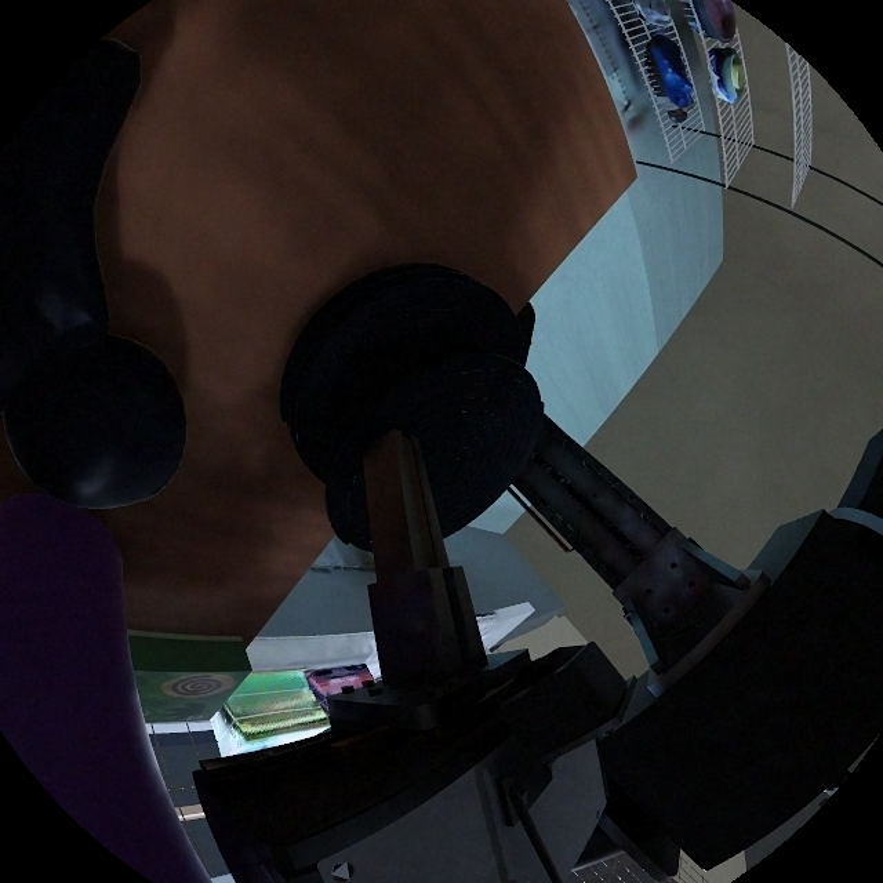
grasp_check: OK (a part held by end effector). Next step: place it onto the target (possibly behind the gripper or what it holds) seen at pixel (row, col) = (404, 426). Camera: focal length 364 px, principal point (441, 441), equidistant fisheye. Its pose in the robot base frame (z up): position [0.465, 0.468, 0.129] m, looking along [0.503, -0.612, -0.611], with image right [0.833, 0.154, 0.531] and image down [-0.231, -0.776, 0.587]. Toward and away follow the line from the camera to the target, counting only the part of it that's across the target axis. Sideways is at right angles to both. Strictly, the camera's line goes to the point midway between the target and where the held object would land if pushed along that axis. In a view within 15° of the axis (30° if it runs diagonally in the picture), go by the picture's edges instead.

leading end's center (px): (445, 467)
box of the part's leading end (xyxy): [324, 352, 538, 549]
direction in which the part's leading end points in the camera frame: [-0.53, -0.60, 0.60]
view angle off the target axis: 46°
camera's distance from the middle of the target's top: 16.6 cm
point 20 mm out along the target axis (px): (450, 429)
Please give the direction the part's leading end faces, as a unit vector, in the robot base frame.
[0.00, 0.01, -1.00]
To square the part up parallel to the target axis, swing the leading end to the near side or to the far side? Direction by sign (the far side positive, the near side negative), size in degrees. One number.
1
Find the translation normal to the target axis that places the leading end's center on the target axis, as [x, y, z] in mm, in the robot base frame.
[-3.9, 24.8, 0.0]
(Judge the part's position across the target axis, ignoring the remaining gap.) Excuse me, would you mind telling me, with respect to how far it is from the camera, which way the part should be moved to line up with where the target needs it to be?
Nearer the camera
